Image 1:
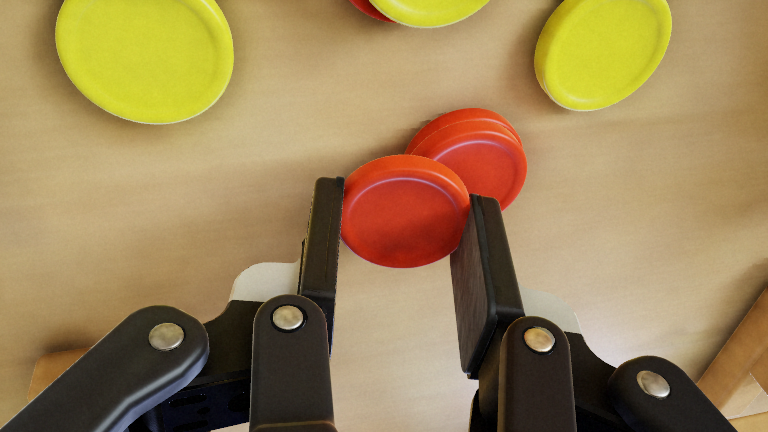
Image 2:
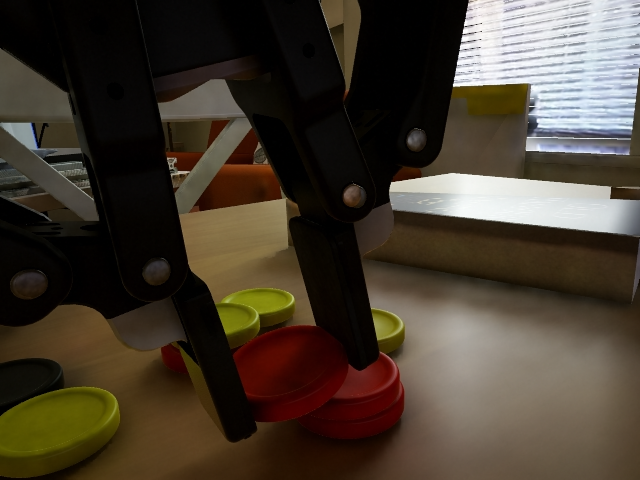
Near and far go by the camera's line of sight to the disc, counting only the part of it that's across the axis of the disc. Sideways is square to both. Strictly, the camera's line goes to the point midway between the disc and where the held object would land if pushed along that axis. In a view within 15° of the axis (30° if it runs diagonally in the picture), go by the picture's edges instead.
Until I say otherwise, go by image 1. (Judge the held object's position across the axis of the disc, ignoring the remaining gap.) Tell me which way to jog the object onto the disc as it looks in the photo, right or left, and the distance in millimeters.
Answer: Right, 16.6 millimeters
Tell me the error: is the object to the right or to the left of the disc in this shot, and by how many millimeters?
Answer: To the left, 16.6 millimeters
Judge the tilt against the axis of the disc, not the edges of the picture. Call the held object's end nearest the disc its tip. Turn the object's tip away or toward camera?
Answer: toward
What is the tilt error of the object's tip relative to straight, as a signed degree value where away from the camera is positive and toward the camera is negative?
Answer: +5.2°
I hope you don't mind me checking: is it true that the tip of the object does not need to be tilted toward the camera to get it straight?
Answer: No
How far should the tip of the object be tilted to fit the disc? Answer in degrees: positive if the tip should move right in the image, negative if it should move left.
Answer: -11.8°
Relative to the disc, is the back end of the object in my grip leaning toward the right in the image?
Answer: No
